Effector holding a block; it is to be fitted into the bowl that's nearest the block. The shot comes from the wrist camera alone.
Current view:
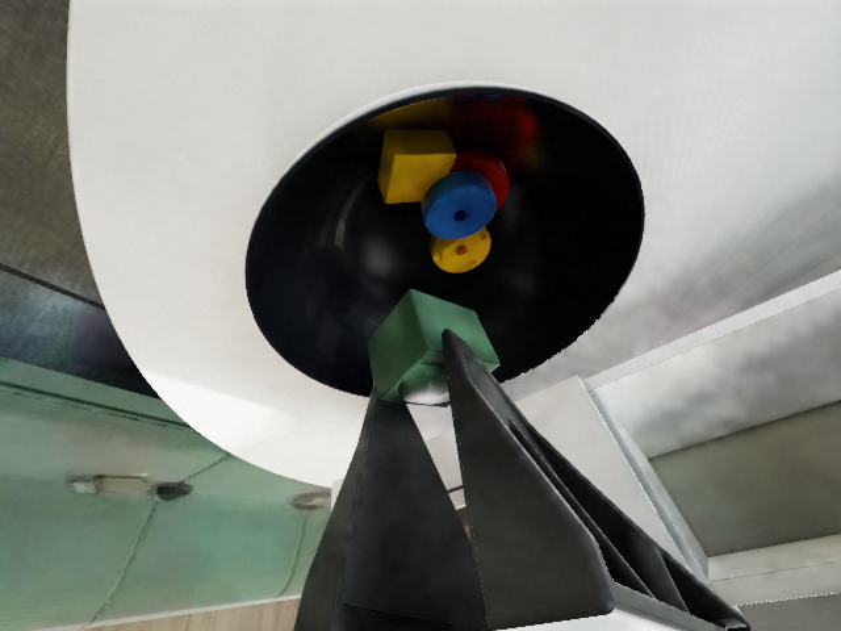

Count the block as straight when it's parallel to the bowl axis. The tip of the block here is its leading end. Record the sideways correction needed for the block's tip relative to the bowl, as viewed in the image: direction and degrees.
Right, 5°
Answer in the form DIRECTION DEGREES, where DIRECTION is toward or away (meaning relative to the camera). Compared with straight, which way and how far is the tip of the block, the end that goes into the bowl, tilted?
toward 2
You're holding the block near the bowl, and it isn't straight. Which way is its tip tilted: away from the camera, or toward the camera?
toward
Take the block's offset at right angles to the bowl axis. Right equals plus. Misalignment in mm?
-15.0 mm
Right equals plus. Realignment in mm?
15.0 mm
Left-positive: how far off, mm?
15.0 mm
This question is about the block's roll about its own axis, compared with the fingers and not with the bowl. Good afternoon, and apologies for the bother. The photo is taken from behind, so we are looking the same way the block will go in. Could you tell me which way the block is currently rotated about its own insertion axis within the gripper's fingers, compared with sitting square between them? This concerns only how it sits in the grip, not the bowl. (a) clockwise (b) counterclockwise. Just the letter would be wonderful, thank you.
b
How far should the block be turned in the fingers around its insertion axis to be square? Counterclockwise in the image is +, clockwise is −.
-11°
